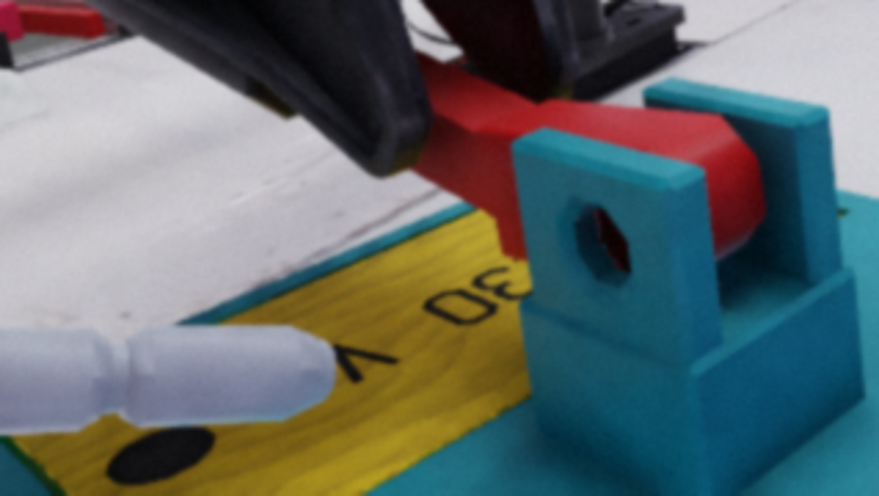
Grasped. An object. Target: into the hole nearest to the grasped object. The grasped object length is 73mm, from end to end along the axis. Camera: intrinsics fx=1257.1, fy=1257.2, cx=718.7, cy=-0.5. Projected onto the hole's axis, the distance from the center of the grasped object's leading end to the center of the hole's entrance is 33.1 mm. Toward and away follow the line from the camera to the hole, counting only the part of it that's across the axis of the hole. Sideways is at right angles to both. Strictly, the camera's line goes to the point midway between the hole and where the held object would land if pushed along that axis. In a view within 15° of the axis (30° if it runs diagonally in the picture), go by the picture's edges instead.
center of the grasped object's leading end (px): [328, 370]
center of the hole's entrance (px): [594, 250]

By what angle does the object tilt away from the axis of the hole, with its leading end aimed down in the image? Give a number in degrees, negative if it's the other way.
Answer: 23.9

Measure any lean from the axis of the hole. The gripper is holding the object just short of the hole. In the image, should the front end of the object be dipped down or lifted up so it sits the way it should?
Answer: up
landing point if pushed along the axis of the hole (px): [589, 242]
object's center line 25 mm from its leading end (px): [37, 379]
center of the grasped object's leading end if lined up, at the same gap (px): [333, 380]
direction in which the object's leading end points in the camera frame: [0.81, 0.14, 0.57]

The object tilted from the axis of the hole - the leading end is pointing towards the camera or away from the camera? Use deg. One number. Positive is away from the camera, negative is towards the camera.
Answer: -0.3

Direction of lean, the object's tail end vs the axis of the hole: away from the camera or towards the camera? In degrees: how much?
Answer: away, 0.3°

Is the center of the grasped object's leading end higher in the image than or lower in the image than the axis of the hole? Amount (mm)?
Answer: higher, 1.0 mm

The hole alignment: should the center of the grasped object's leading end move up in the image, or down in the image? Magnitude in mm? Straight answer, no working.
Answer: down, 1.0 mm
